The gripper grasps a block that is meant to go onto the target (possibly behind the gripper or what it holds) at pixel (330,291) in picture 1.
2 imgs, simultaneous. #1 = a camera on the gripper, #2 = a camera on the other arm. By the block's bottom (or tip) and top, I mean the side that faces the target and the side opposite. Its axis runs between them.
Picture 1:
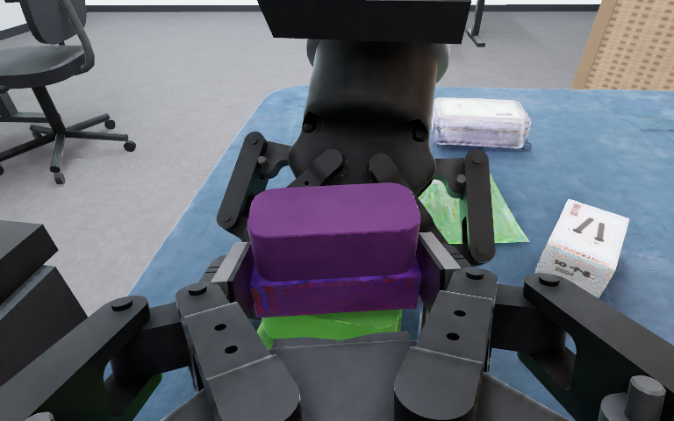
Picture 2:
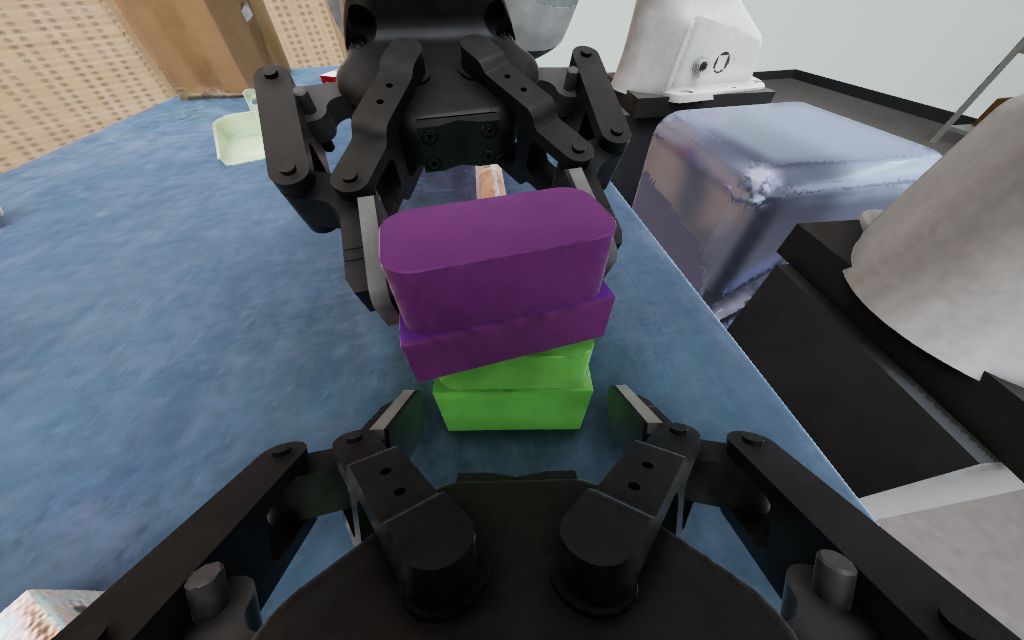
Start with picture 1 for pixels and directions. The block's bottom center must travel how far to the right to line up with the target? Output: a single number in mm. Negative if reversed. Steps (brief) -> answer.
Bottom at (335, 283), target at (330, 291)
Gap along the axis ≈ 2.8 mm
Pushed straight on, it lands at (335, 288)
Its miss has a component of 5.7 px to the right
Scale that way ≈ 2.31 px/mm
Offset = 5.7 / 2.31 = 2.5 mm
Answer: -2.5
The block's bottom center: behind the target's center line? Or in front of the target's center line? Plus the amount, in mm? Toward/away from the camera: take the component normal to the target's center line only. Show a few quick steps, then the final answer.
Picture 1: bottom at (335, 283), target at (330, 291)
Picture 2: bottom at (504, 325), target at (509, 325)
Let g be the gap along the axis, d the offset away from picture 1's camera, and s the offset to the right in picture 1
s ≈ 2.5 mm
In picture 1 it looks 3.0 mm out along the axis: 0.66 g + 0.75 d - 0.01 s = 3.0
In picture 2 it looks 0.2 mm out along the axis: 0.65 g - 0.74 d - 0.17 s = 0.2
Solving: g = 2.8 mm, d = 1.6 mm
Answer: 1.6 mm behind
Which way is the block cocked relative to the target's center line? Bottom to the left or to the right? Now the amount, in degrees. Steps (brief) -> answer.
Bottom at (335, 283)
30 mm back along its center line: (333, 231)
If it were straight, that would be at (334, 230)
The difference has a component of 0.8 px to the left
At about 2.62 px/mm, that's 0.8 / 2.62 = 0.3 mm
Its top leans asin(0.3 / 30) = 1° that way, so its bottom points to the right
Answer: 1° right
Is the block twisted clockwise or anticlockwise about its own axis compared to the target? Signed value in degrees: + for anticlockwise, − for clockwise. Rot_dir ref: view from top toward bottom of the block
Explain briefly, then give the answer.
Across its bottom, its midline runs from (260, 287) to (409, 279)
Matched to the target, that would run from (265, 272) to (411, 295)
So it's rolled about 16° anticlockwise
Answer: 16
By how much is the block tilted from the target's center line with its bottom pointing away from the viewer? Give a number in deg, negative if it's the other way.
1
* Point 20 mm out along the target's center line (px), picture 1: (329, 257)
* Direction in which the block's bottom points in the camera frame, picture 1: [0.02, 0.79, 0.62]
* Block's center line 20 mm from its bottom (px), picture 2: (501, 283)
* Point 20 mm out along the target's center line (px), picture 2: (508, 285)
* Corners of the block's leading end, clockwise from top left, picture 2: (411, 313), (568, 280), (605, 337), (418, 384)
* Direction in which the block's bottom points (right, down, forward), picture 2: [0.02, 0.68, 0.73]
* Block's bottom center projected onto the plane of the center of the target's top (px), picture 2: (504, 330)
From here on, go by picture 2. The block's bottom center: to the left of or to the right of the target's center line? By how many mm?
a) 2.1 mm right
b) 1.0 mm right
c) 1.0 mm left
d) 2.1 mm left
d
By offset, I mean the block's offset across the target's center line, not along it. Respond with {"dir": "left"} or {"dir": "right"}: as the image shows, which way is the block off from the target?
{"dir": "left"}
